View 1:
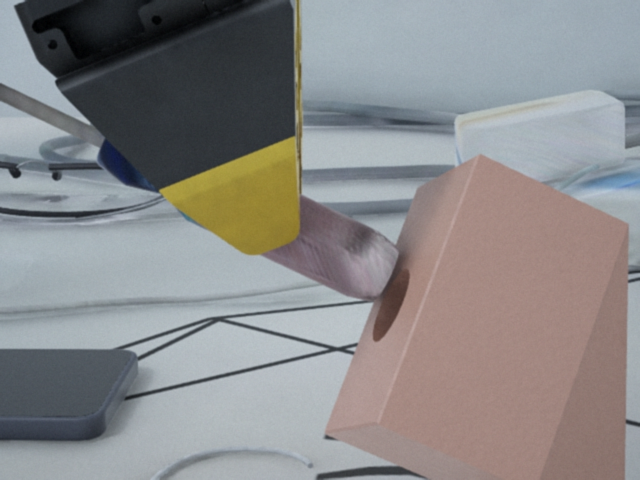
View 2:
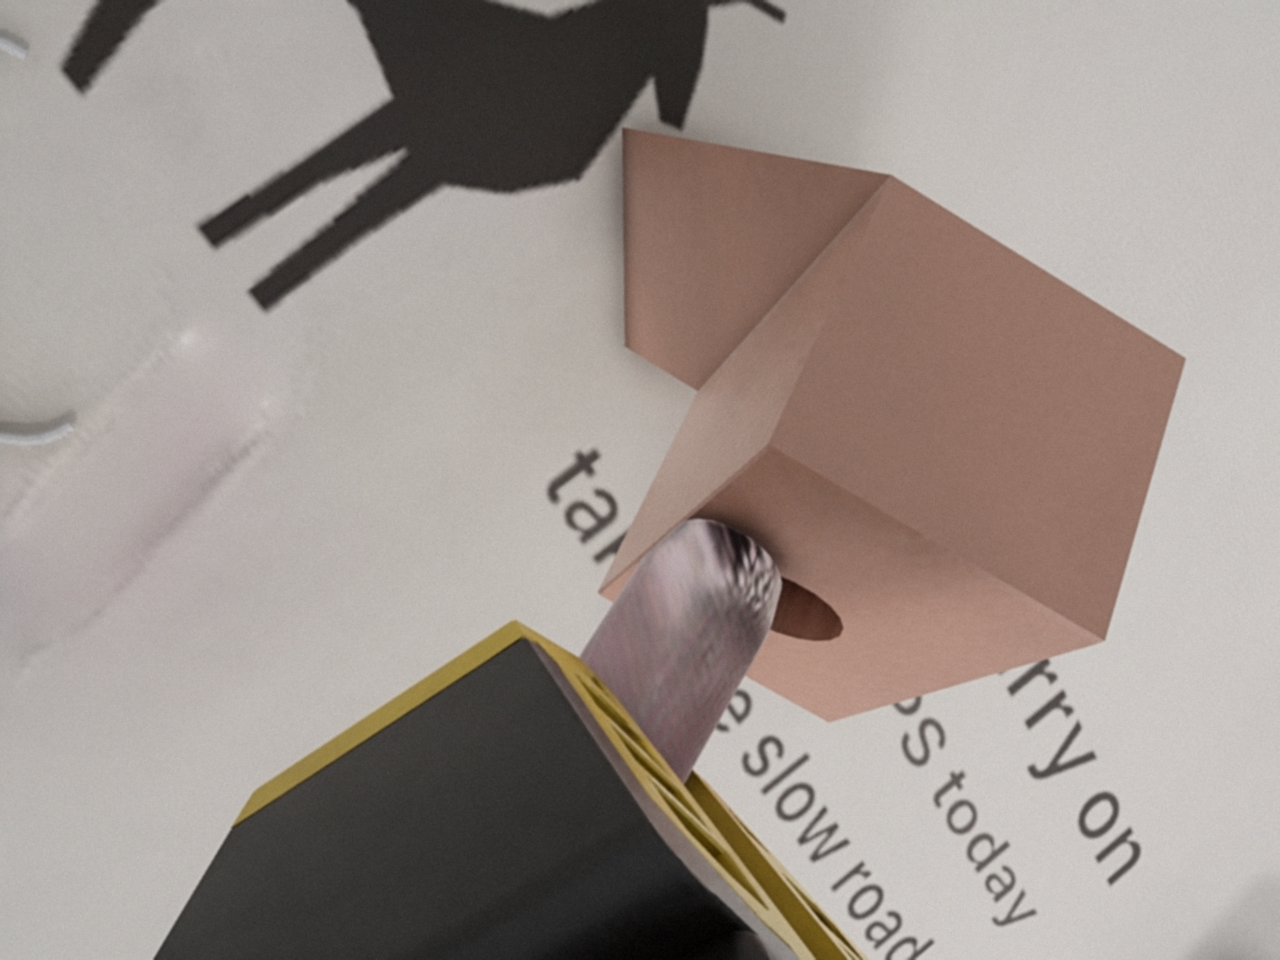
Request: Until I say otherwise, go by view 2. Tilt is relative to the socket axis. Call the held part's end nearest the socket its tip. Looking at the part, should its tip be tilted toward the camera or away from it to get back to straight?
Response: toward
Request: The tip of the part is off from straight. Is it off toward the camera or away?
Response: away
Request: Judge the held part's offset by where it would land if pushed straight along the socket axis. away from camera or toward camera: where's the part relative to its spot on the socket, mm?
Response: toward camera, 12 mm
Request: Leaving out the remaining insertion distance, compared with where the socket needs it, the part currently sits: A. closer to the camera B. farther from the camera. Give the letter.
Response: A
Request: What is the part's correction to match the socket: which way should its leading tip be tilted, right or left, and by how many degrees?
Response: Left, 5.8 degrees
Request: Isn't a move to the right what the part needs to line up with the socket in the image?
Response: Yes
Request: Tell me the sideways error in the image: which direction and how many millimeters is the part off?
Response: Left, 8 mm
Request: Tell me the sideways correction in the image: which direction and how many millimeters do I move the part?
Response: Right, 8 mm
